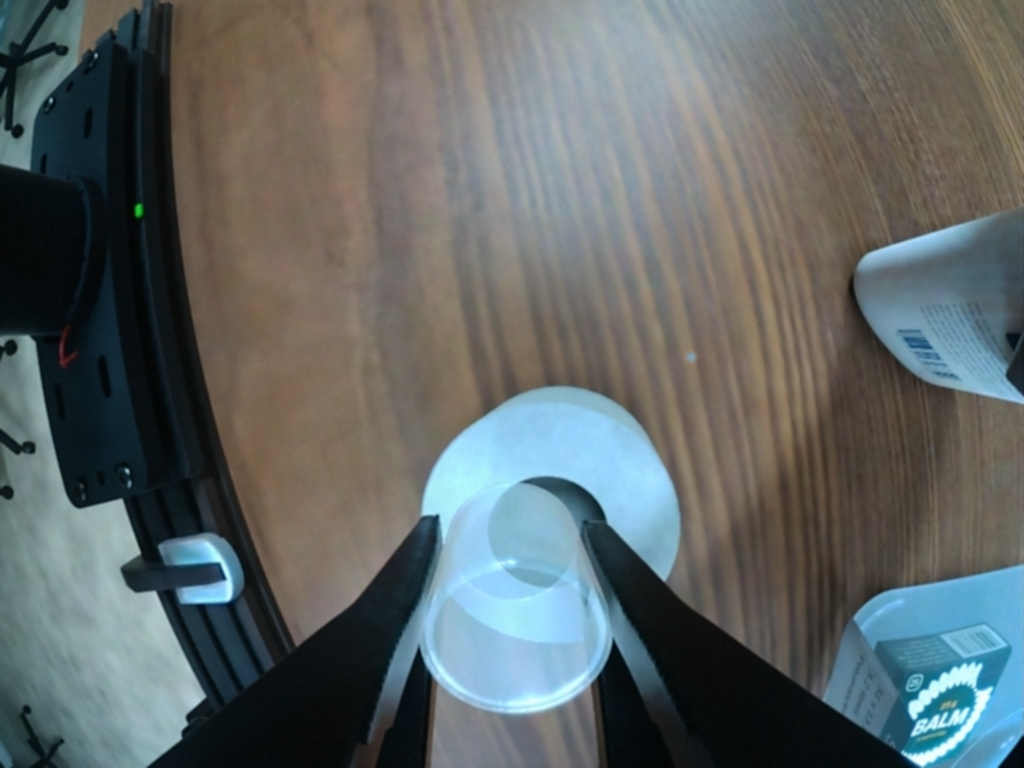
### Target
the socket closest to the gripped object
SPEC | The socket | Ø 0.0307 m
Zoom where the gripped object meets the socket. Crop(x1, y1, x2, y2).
crop(400, 390, 710, 700)
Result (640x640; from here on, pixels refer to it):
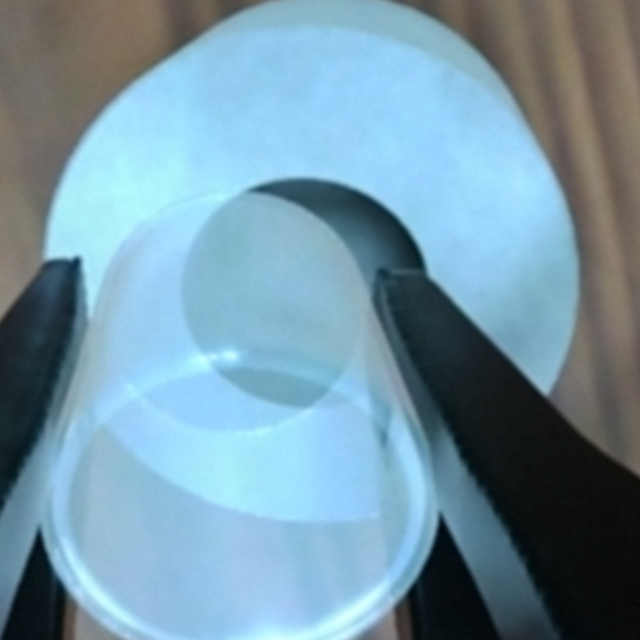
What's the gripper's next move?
Swing the gripped object's back end 9° to the left and 4° further from the camera, pivoting on its leading end. Shift the gripped object 7.1 mm to the right and 0.5 mm further from the camera. Then push it straight in.
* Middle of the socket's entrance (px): x=304, y=297
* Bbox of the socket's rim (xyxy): [181, 177, 431, 408]
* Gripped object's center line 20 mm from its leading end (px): x=235, y=399
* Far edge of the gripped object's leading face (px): x=196, y=433
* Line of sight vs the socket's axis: 22°
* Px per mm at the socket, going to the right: 8.2
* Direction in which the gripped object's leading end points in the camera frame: [-0.01, -0.07, 1.00]
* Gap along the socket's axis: 13.8 mm
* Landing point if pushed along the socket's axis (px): x=251, y=276
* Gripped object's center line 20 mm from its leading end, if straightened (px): x=198, y=401
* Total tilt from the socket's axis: 10°
